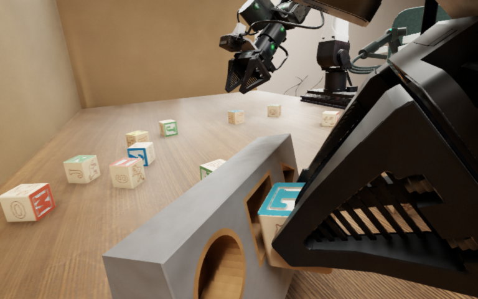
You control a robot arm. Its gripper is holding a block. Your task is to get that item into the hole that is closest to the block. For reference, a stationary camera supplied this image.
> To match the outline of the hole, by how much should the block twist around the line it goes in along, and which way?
Clockwise, 5°.
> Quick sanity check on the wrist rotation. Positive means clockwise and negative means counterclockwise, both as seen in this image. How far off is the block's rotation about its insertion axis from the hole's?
-5°
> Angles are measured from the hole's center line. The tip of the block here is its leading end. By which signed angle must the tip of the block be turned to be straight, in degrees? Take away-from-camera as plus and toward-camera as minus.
+2°
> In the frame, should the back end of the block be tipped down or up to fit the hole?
up
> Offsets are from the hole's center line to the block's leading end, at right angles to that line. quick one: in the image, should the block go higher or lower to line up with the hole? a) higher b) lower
a
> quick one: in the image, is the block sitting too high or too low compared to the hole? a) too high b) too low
b
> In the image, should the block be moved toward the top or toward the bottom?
Top
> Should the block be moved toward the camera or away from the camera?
toward the camera
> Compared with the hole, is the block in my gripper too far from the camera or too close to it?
It's too far from the camera.
